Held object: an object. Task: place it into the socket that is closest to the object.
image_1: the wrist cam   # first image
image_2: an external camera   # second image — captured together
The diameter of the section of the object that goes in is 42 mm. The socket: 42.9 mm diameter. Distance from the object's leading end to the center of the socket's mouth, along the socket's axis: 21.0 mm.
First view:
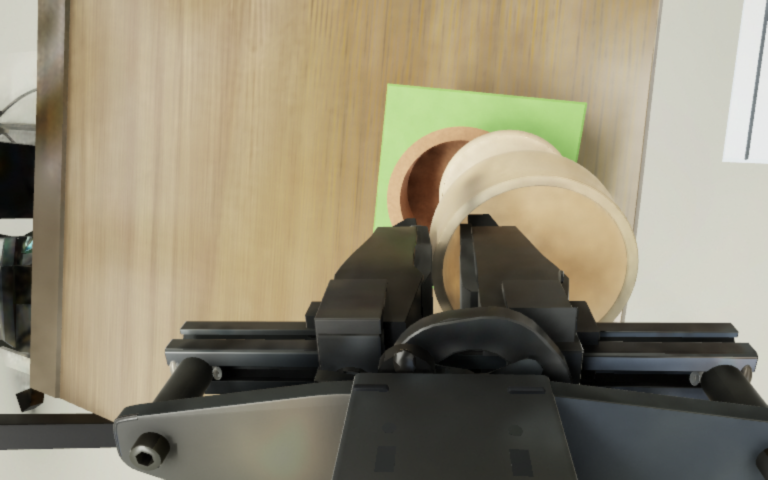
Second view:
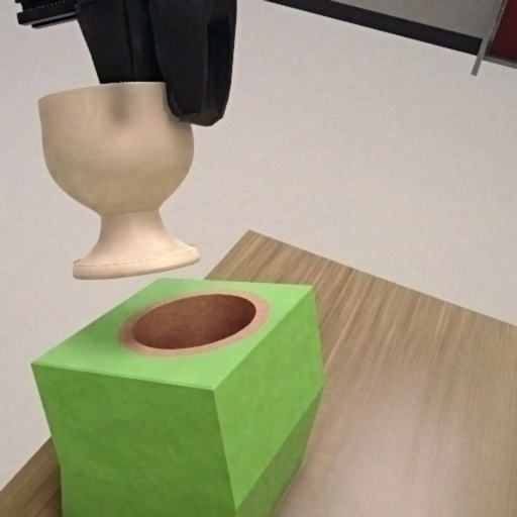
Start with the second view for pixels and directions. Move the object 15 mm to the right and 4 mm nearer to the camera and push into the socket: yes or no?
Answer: No. Swing the object's rear end 4° to the left and 11° nearer to the camera, pivoting on its leading end. Then make that move, and guide it straight in.
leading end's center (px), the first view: (504, 194)
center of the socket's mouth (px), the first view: (458, 200)
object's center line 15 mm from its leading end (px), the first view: (510, 210)
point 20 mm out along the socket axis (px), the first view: (458, 208)
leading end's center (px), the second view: (137, 267)
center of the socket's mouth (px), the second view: (194, 319)
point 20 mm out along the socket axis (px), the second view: (183, 264)
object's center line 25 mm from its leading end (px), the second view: (127, 193)
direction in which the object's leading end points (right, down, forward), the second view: [0.12, 0.99, 0.12]
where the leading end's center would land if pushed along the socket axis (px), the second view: (150, 324)
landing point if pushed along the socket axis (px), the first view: (500, 187)
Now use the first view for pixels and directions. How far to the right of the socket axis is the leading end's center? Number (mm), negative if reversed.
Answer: 15
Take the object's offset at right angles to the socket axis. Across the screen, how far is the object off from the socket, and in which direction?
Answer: 15 mm to the right
